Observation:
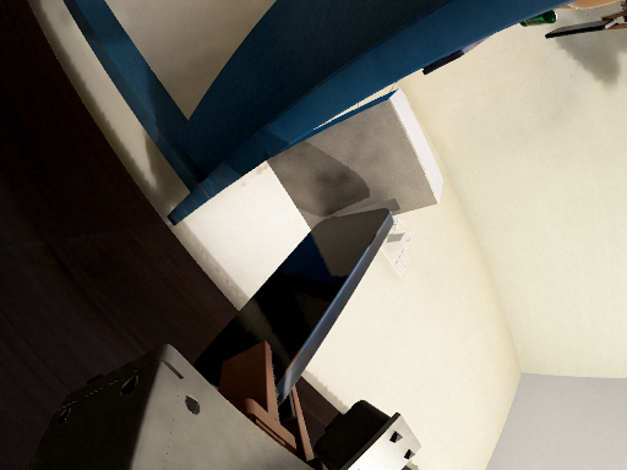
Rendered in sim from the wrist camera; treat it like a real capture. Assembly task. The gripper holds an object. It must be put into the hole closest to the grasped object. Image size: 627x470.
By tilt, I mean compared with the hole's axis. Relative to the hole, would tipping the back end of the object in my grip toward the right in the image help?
Yes

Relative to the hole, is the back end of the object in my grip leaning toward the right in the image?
No

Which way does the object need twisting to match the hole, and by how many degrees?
Counterclockwise, 3°

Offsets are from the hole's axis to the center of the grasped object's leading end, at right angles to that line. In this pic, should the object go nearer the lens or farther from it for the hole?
Farther

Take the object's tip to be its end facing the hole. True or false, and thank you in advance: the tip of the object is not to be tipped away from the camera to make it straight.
False

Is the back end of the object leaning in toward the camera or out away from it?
away
